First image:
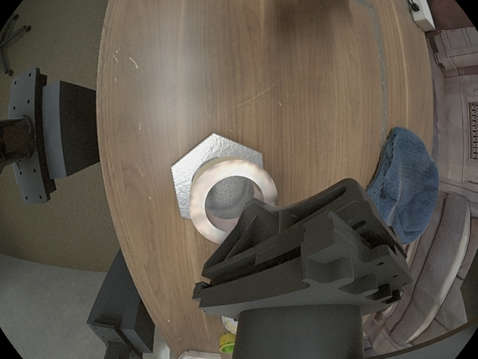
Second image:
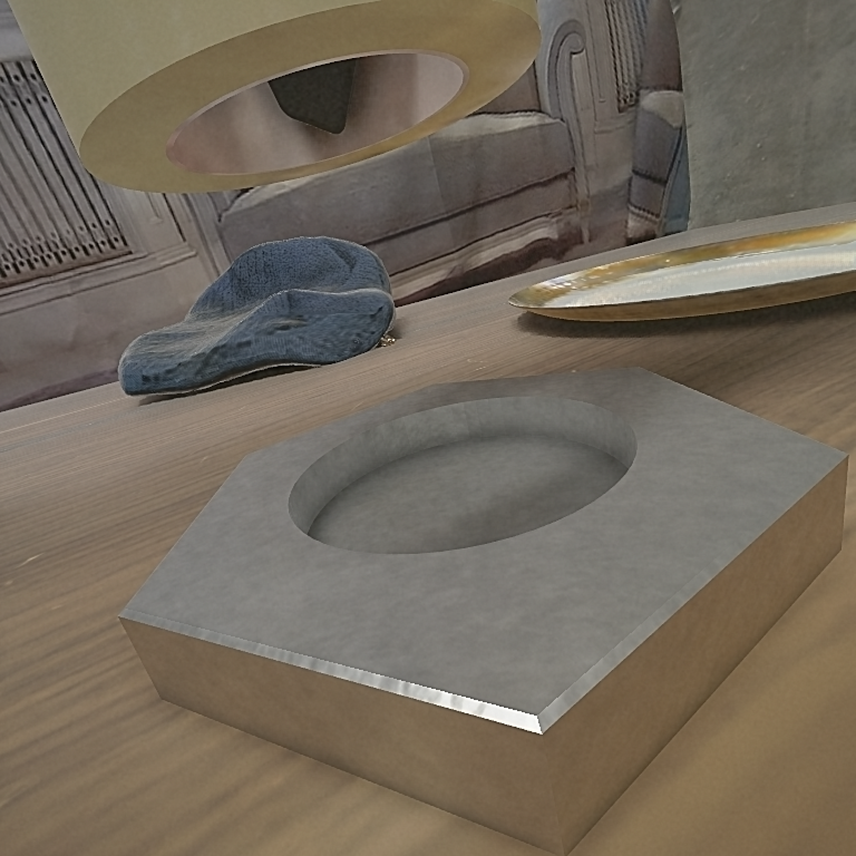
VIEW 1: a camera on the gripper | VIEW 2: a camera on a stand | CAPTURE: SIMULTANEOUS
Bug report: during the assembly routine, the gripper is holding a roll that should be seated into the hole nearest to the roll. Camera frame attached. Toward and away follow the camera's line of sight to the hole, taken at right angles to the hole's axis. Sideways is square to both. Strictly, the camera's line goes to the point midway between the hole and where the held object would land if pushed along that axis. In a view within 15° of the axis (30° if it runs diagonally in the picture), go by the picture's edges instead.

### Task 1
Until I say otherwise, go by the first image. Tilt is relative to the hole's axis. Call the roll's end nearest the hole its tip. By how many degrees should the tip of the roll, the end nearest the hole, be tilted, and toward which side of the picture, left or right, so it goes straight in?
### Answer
2° to the right

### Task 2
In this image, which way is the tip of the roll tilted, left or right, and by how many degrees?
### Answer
Left, 2 degrees

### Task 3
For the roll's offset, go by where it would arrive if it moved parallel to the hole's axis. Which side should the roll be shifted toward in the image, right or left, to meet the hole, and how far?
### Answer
Left, 4 mm

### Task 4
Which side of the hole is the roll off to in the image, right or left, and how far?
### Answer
Right, 4 mm

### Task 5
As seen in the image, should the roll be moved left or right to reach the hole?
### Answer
Left

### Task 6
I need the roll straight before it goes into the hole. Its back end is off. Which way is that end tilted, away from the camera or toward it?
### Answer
Toward the camera.

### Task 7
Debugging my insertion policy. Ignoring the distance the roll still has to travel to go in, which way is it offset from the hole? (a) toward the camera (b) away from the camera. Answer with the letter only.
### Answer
a

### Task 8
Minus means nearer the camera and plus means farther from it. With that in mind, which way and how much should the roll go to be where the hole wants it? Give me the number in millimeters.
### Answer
+10 mm

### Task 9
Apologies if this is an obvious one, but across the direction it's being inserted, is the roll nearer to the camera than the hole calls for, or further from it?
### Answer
nearer
